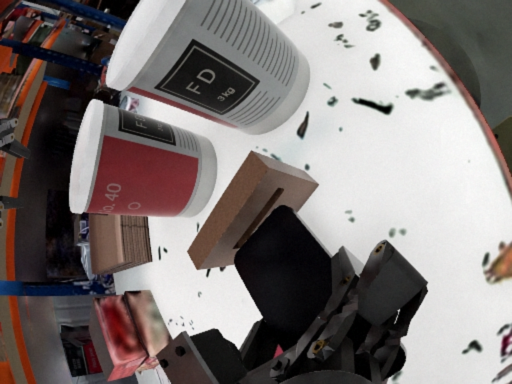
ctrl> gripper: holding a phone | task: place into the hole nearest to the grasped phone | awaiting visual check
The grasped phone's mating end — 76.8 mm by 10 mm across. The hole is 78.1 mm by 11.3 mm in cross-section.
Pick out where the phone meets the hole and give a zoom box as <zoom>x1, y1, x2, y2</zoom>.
<zoom>160, 100, 380, 320</zoom>
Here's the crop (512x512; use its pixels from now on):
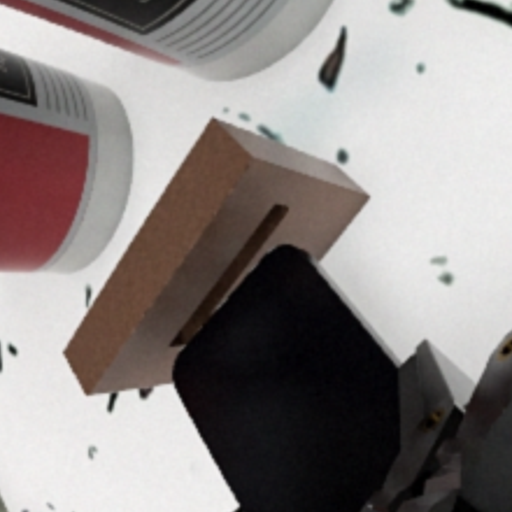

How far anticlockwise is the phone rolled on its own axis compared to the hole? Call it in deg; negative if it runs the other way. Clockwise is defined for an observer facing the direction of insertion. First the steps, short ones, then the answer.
Across its leading end, its midline runs from [179, 358] to [280, 245]
Matched to the hole, that would run from [185, 358] to [275, 244]
So it's rolled about 5° clockwise
=> -5

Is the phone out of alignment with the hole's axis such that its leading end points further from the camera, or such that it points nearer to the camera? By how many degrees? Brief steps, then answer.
If it were straight, the phone would be seen about 65° from end-on
It's seen about 58° from end-on
Its rear end leans 65 - 58 = 7° nearer to the camera, so its leading end points further from the camera
=> Further, 7 degrees

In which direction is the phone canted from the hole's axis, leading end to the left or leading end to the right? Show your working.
Leading end at [227, 305]
50 mm back along its center line: [294, 407]
If it were straight, that would be at [305, 404]
The difference has a component of 10.3 px to the left
At about 2.88 px/mm, that's 10.3 / 2.88 = 3.6 mm
Its rear end leans asin(3.6 / 50) = 4° that way, so its leading end points to the right
=> Right
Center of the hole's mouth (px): [226, 281]
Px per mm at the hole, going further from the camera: 1.2
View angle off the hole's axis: 62 degrees
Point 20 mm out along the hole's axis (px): [255, 317]
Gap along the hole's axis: 8.9 mm
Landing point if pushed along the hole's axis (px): [214, 289]
